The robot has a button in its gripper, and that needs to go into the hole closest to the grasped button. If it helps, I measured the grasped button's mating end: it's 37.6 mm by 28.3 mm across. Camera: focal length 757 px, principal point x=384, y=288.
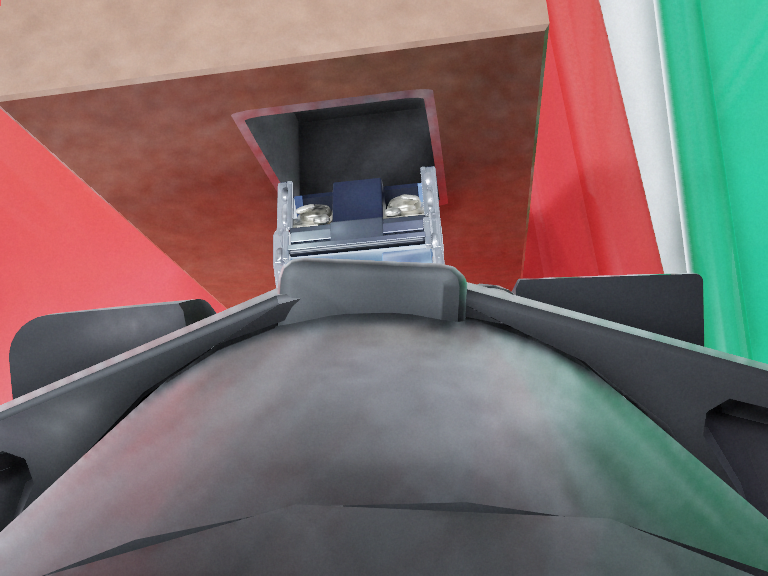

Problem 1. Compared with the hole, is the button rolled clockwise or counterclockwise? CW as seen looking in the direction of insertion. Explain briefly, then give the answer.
Across its leading end, its midline runs from x=295, y=220 to x=438, y=205
Matched to the hole, that would run from x=296, y=221 to x=438, y=204
So it's rolled about 2° clockwise
=> Clockwise
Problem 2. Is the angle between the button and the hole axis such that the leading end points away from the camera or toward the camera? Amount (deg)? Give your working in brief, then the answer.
If it were straight, the button would be seen about 65° from end-on
It's seen about 62° from end-on
Its back end leans 65 - 62 = 3° toward the camera, so its leading end points away from the camera
=> Away, 3 degrees
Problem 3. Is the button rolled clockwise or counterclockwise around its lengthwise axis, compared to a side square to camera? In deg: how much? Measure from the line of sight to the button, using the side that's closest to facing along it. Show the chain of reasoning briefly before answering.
Across its leading end, its midline runs from x=295, y=220 to x=438, y=205
Square to the camera, that would run from x=294, y=216 to x=438, y=209
So it's rolled about 6° counterclockwise
=> Counterclockwise, 6 degrees
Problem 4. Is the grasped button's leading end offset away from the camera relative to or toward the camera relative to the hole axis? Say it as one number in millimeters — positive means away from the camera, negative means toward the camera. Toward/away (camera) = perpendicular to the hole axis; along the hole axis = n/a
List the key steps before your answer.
Leading end at x=366, y=212, hole at x=353, y=164
Gap along the axis ≈ 5.1 mm
Pushed straight in, it lands at x=365, y=189
Its miss has a component of 25.0 px away from the camera
Scale that way ≈ 2.46 px/mm
Offset = 25.0 / 2.46 = 10.2 mm
=> 10.2
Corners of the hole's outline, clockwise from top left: x=242, y=118, x=424, y=95, x=440, y=201, x=300, y=216
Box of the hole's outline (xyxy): [242, 95, 440, 216]
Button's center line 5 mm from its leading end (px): x=367, y=235
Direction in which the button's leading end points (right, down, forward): [-0.06, -0.92, 0.39]
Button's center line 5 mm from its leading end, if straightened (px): x=367, y=236
